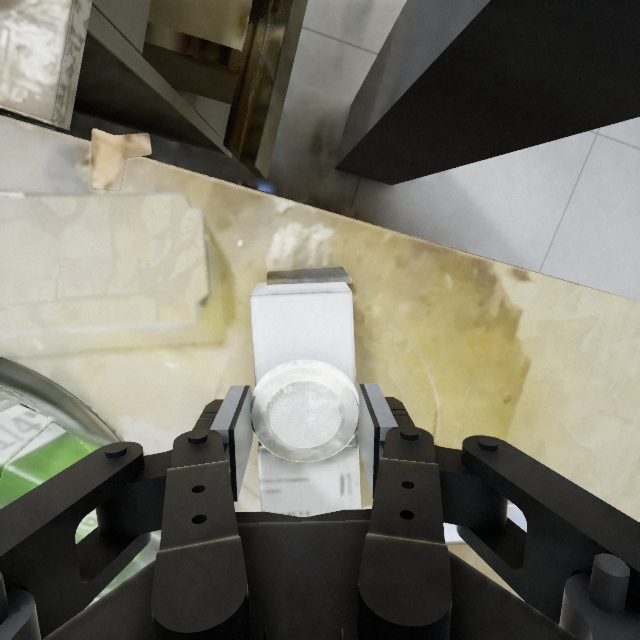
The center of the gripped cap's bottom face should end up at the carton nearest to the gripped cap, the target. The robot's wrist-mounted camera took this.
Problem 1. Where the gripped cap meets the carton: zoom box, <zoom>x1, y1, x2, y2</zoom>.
<zoom>160, 150, 510, 500</zoom>
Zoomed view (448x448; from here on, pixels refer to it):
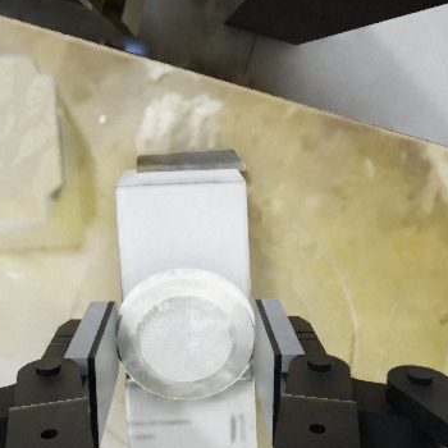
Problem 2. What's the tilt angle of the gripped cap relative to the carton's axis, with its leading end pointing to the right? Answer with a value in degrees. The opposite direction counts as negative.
2
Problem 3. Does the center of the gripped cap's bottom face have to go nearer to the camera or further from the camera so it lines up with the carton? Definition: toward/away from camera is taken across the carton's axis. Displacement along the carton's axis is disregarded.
nearer
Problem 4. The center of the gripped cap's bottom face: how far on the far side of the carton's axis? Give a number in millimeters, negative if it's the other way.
9.9
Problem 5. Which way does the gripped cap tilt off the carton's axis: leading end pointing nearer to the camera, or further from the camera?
nearer
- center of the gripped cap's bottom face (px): (186, 331)
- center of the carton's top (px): (186, 288)
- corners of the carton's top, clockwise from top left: (111, 185), (252, 179), (254, 379), (126, 386)
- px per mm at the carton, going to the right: 3.5
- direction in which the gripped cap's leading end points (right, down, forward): [-0.03, -0.31, 0.95]
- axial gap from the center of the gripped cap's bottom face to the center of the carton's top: 7.7 mm
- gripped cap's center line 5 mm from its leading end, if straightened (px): (186, 339)
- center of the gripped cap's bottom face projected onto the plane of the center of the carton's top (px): (185, 320)
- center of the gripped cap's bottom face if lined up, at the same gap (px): (187, 297)
